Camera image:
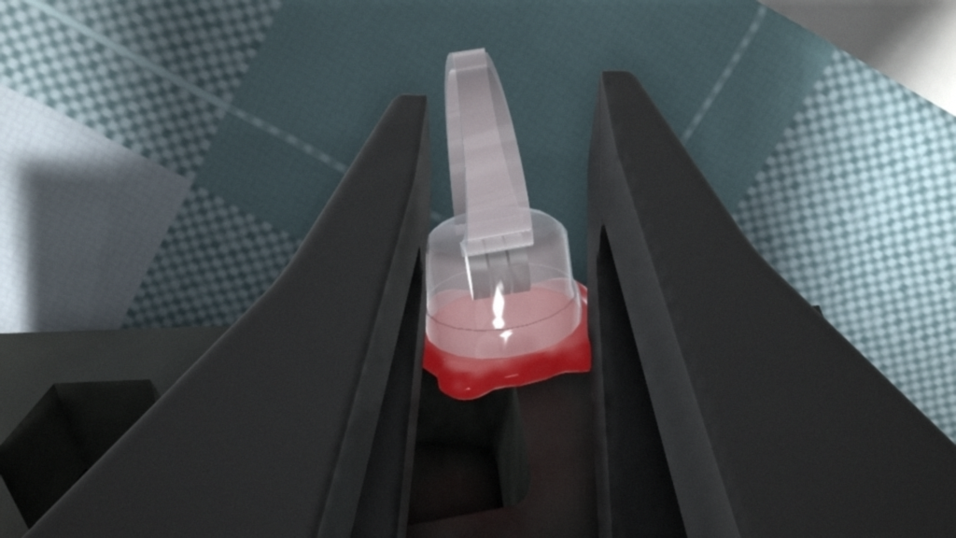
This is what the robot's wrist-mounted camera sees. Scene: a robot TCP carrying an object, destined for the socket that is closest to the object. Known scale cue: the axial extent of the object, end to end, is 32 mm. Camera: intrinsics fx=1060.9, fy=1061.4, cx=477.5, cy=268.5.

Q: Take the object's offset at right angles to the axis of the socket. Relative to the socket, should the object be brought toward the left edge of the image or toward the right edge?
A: It should be brought toward the left edge.

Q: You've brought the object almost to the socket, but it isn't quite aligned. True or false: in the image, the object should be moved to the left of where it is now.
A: True

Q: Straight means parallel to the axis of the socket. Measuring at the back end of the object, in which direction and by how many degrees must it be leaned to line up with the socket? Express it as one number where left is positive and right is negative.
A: -15°

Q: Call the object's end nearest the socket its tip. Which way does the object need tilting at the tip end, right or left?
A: Left

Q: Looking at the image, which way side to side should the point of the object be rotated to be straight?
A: Left

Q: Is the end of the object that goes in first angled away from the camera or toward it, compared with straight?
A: toward

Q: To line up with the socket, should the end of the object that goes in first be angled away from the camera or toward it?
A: away

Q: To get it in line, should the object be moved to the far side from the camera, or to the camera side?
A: To the camera side, 5 mm.
